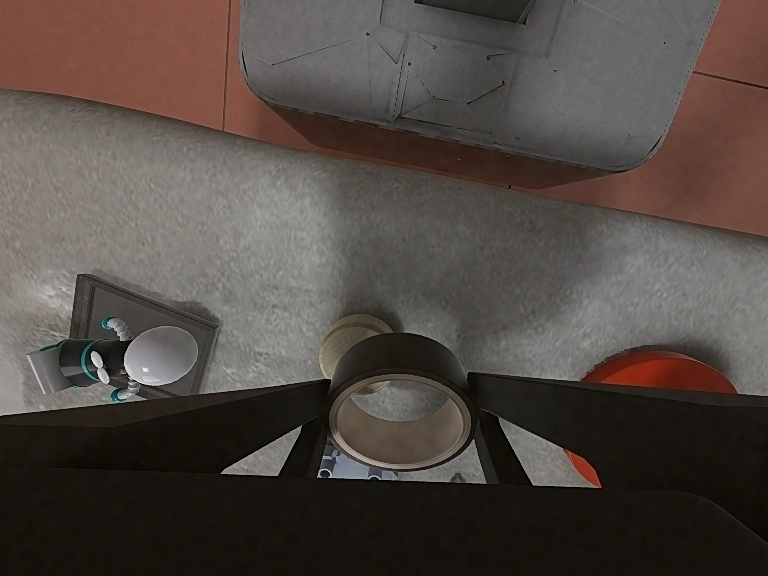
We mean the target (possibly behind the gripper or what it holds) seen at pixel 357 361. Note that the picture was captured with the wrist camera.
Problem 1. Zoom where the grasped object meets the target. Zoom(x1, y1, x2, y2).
zoom(220, 180, 530, 490)
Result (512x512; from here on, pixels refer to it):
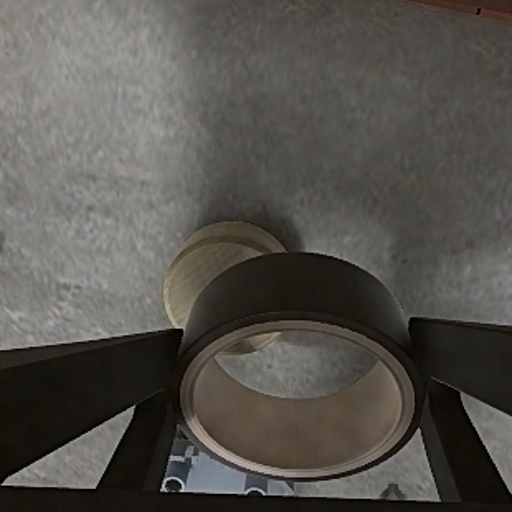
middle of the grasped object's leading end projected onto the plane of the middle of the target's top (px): (295, 318)
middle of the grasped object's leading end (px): (295, 339)

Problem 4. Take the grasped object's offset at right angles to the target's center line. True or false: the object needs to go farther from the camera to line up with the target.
False

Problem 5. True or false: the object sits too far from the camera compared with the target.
True
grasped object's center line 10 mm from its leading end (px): (295, 377)
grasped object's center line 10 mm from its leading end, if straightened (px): (295, 368)
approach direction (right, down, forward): [0.05, -0.24, 0.97]

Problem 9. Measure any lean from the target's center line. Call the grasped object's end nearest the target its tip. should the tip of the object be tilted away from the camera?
yes

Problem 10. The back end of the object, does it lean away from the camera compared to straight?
Yes
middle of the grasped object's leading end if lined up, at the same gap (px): (222, 318)
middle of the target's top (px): (227, 299)
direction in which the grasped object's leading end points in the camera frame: [0.05, -0.45, 0.89]

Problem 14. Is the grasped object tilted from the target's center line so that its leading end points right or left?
left
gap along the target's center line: 8 mm
